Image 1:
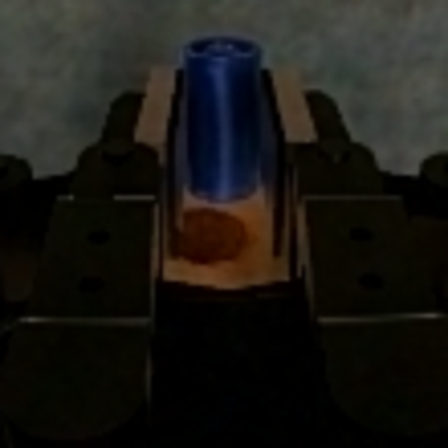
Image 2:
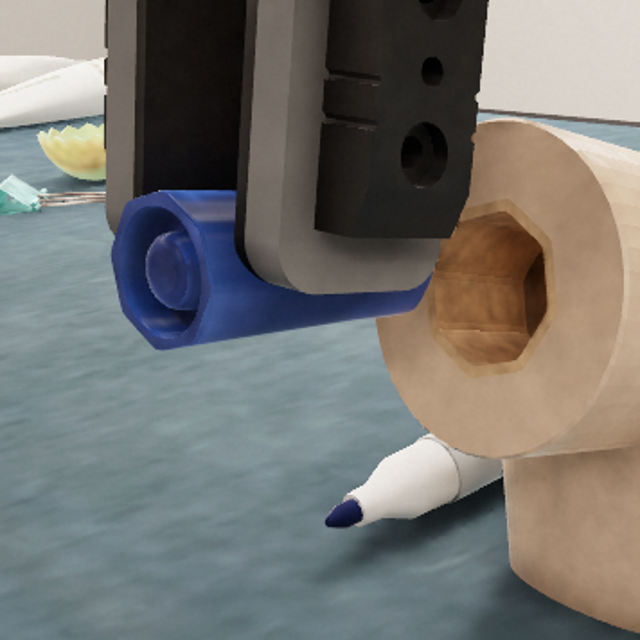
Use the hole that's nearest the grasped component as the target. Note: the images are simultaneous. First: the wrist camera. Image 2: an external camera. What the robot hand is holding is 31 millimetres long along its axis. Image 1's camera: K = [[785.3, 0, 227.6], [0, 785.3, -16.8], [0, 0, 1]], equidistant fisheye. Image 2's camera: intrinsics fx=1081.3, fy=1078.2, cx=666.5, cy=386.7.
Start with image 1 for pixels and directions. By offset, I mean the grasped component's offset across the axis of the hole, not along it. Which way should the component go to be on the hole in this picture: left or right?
left
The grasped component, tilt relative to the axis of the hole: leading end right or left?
Right
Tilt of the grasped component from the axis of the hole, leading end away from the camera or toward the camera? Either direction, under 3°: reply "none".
Toward
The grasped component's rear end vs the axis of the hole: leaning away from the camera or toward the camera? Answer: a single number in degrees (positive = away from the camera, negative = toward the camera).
+7.7
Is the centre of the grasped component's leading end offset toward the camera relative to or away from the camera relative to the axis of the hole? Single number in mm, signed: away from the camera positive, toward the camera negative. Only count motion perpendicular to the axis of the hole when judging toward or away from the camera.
-2.7
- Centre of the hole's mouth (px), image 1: [204, 235]
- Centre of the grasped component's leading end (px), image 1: [222, 187]
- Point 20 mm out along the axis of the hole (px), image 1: [208, 160]
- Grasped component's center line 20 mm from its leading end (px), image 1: [222, 99]
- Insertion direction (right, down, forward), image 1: [-0.06, 0.94, 0.33]
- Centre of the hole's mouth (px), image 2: [488, 289]
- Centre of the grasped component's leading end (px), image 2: [388, 255]
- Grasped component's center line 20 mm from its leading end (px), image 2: [252, 265]
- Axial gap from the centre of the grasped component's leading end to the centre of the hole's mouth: 15.1 mm
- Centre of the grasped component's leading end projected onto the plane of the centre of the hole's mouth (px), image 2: [474, 265]
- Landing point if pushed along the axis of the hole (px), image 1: [218, 243]
